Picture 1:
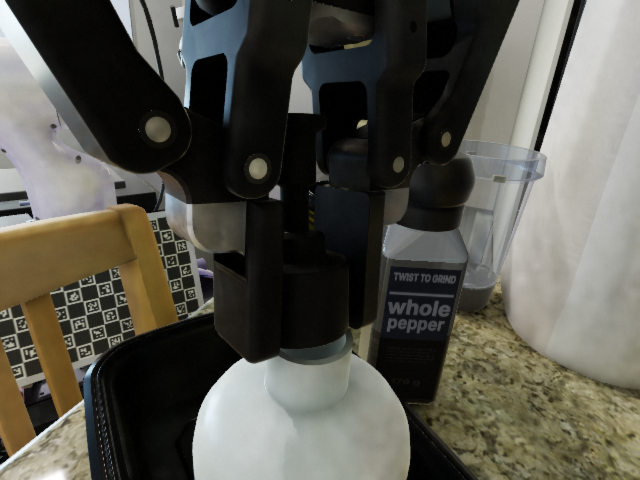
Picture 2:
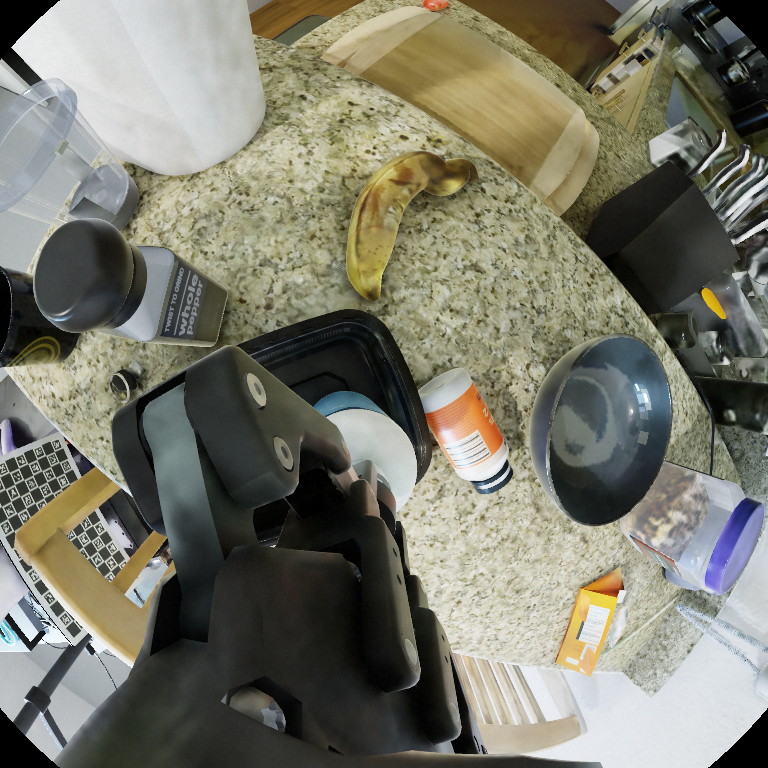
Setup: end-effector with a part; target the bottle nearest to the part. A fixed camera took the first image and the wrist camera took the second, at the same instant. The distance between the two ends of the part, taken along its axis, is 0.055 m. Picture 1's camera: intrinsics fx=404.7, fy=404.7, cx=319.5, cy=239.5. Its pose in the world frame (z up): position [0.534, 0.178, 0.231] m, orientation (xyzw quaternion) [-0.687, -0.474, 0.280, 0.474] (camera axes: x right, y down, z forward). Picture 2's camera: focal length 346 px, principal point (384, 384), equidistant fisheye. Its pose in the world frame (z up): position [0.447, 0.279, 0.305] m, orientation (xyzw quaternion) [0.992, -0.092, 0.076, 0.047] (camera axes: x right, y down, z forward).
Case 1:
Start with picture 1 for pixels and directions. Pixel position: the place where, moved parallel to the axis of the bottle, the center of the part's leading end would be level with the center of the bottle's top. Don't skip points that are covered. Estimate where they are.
(297, 335)
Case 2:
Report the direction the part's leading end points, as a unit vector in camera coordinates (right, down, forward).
[0.00, 0.98, 0.21]
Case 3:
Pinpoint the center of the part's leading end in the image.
(297, 326)
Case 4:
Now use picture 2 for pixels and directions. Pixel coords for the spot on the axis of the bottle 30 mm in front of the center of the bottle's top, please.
(373, 526)
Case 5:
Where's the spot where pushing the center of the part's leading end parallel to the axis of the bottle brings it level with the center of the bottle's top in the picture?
(364, 502)
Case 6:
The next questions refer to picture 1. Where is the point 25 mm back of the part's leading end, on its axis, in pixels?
(296, 236)
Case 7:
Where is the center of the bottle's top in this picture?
(309, 335)
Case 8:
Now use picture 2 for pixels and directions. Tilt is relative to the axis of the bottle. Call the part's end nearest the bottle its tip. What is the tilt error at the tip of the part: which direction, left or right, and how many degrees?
Right, 12°
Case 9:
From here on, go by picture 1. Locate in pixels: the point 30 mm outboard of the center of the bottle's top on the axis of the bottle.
(316, 235)
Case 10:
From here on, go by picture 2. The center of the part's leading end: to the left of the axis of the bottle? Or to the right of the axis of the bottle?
Left
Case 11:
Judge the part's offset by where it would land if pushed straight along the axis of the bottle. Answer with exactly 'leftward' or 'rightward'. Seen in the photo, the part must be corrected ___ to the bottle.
rightward
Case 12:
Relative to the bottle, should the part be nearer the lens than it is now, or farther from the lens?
Nearer
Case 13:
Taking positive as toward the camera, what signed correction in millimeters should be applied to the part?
+3.4 mm
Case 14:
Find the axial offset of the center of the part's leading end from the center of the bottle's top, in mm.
3.0
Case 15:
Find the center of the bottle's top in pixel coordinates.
(364, 495)
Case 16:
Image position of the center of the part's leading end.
(364, 505)
